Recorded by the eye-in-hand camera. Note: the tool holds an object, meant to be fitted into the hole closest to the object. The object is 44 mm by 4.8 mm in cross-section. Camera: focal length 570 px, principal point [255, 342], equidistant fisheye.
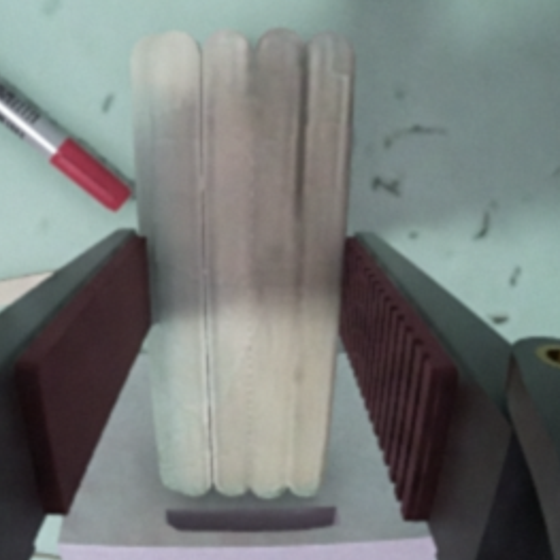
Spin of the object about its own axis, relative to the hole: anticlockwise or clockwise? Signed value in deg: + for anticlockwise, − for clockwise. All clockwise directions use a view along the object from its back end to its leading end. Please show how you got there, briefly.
Across its leading end, its midline runs from [169, 490] to [316, 492]
Matched to the hole, that would run from [168, 493] to [316, 489]
So it's rolled about 3° clockwise
Answer: -3
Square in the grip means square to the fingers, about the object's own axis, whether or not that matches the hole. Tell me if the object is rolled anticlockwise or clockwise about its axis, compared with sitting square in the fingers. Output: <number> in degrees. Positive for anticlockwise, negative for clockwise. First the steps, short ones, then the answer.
Across its leading end, its midline runs from [169, 490] to [316, 492]
Square in the fingers, that would run from [169, 490] to [316, 492]
So it's rolled about 0°
Answer: 0
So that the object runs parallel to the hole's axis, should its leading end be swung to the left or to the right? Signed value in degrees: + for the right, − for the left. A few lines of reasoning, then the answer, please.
Leading end at [242, 492]
50 mm back along its center line: [242, 326]
If it were straight, that would be at [247, 340]
The difference has a component of 5.8 px to the left
At about 4.53 px/mm, that's 5.8 / 4.53 = 1.3 mm
Its back end leans asin(1.3 / 50) = 1° that way, so its leading end points to the right
Answer: -1
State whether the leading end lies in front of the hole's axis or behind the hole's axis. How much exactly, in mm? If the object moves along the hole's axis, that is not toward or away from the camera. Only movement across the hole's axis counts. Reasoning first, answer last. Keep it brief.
Leading end at [242, 492], hole at [252, 520]
Gap along the axis ≈ 3.2 mm
Pushed straight in, it lands at [242, 499]
Its miss has a component of 20.2 px away from the viewer
Scale that way ≈ 2.83 px/mm
Offset = 20.2 / 2.83 = 7.1 mm
Answer: Behind, 7.1 mm
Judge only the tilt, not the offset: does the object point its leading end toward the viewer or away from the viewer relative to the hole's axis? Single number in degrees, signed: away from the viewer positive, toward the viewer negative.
-7
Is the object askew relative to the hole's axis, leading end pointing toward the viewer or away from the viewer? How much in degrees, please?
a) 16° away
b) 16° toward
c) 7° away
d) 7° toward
d
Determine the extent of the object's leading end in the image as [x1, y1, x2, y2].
[169, 485, 316, 498]
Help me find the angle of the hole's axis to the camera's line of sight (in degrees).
38°
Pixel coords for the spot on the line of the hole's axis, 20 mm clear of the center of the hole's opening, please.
[255, 470]
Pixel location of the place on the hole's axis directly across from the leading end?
[253, 513]
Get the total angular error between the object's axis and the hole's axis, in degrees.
7°
